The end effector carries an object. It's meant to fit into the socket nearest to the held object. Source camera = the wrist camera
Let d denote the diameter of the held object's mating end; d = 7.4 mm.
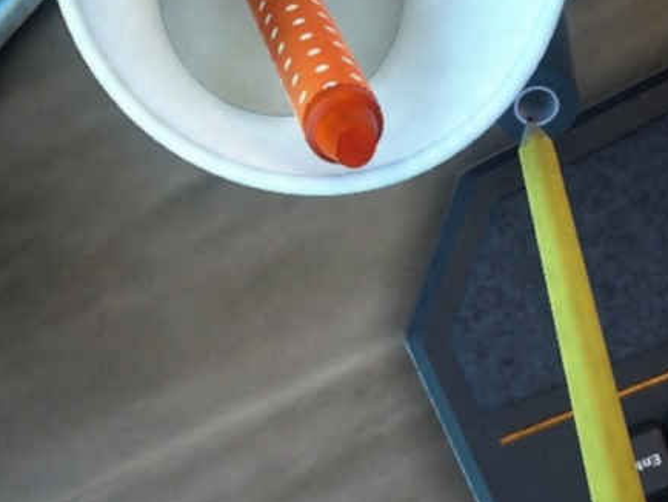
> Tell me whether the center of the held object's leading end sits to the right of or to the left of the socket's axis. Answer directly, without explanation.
Left
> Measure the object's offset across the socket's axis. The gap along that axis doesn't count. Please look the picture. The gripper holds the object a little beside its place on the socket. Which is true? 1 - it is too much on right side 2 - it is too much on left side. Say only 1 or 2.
2
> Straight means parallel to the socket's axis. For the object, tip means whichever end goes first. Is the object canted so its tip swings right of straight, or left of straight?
Left
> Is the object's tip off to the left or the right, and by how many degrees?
The left, 3°
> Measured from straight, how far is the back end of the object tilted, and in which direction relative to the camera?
6°, toward the camera
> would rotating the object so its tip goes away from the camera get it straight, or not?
no
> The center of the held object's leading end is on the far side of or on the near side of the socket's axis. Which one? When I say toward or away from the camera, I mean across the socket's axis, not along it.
Near side
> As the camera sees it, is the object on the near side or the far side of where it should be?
the near side
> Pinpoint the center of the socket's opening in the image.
(536, 106)
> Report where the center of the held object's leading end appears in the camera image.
(529, 117)
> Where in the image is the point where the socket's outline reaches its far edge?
(538, 122)
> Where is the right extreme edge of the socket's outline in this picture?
(555, 103)
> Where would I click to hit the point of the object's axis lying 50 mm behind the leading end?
(556, 234)
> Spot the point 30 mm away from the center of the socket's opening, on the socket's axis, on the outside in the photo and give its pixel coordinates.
(545, 185)
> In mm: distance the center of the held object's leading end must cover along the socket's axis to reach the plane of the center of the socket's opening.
6.5 mm
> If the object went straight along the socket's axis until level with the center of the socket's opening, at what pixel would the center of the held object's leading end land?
(527, 101)
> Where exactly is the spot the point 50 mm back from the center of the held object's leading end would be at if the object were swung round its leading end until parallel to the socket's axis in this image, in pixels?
(544, 261)
